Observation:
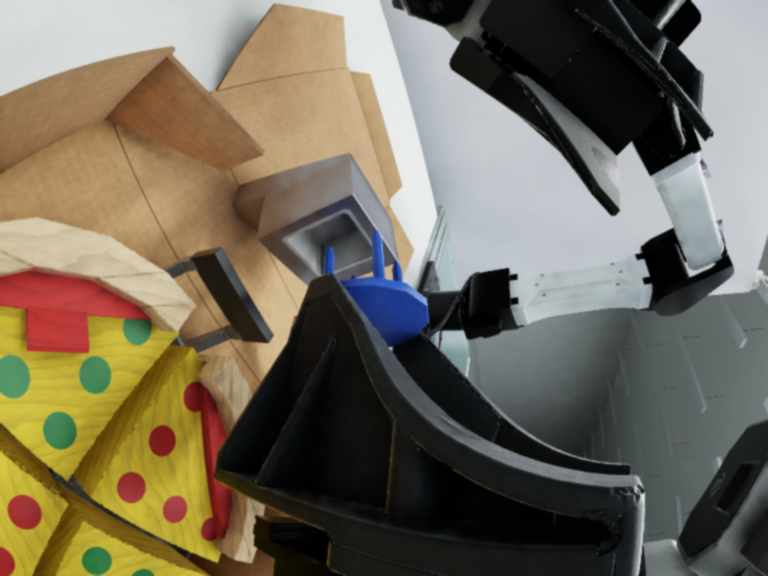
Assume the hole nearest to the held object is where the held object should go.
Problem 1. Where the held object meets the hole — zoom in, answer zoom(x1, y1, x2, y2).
zoom(220, 140, 440, 360)
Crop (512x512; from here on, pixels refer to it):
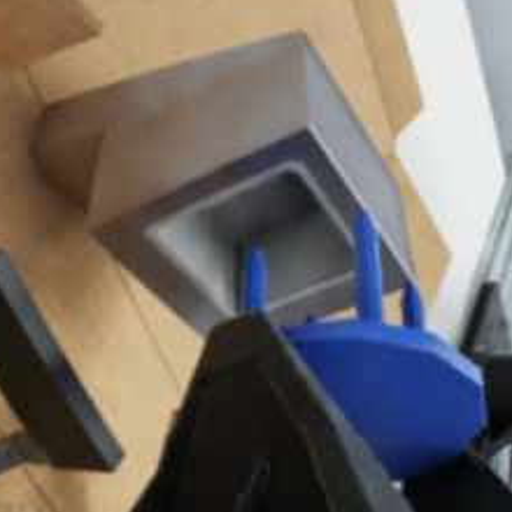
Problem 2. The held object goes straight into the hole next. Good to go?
Not yet. Swing the held object's back end 3° to the right, pivoting on its leading end. Shift the held object 15 mm to the left and 2 mm toward the viewer. Then push it straight in.
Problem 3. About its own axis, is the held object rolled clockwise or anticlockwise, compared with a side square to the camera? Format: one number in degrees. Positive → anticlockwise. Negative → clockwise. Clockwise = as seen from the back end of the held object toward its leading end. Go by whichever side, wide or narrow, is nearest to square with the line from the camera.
25
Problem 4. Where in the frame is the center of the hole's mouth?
[262, 249]
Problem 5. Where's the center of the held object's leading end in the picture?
[334, 268]
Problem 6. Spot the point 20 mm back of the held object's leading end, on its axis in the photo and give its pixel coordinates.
[337, 345]
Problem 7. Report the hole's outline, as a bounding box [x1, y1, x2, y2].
[152, 166, 366, 316]
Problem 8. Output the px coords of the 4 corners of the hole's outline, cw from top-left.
[152, 231], [294, 166], [366, 266], [237, 316]
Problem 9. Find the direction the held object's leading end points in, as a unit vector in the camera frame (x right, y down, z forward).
[-0.06, -0.81, 0.59]
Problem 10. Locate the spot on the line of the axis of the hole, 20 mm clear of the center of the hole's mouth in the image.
[264, 324]
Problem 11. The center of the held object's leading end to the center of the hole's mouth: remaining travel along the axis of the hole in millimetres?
5 mm
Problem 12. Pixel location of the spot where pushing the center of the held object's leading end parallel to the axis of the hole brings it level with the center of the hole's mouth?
[333, 250]
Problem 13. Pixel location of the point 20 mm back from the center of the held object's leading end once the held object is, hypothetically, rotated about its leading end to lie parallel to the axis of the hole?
[342, 345]
